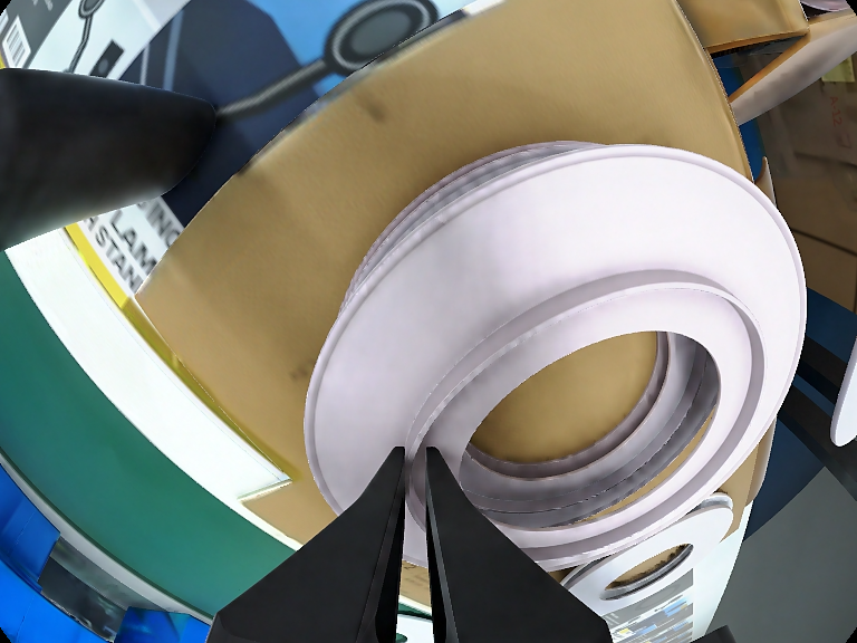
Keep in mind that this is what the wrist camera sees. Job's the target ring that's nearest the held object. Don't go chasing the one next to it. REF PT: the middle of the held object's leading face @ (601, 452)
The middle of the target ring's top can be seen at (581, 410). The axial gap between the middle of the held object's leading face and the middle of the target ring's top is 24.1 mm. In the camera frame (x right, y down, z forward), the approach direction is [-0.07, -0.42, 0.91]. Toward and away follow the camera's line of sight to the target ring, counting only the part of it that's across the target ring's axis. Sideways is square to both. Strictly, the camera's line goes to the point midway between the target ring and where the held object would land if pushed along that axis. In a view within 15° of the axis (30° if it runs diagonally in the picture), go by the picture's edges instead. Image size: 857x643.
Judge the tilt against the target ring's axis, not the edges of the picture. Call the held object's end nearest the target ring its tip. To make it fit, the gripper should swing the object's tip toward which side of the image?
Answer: Left
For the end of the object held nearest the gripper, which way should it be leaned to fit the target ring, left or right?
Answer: right
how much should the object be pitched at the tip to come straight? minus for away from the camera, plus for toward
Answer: -2°
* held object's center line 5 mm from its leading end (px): (606, 463)
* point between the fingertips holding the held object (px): (415, 461)
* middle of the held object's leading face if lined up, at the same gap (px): (606, 450)
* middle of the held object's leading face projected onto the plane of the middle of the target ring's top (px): (576, 411)
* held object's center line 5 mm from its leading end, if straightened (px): (606, 462)
